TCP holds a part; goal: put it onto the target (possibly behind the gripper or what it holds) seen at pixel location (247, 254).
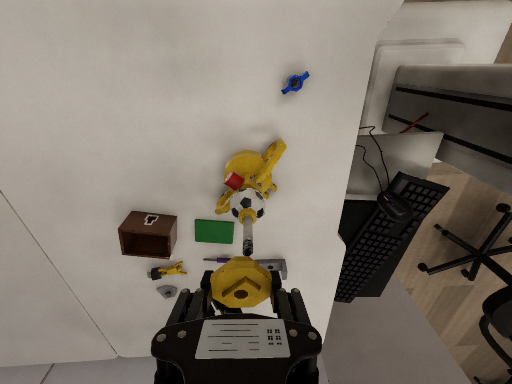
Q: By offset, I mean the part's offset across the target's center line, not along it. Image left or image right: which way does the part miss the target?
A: Image left

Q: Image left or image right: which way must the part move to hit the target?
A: Image right

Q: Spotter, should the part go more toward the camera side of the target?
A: Yes
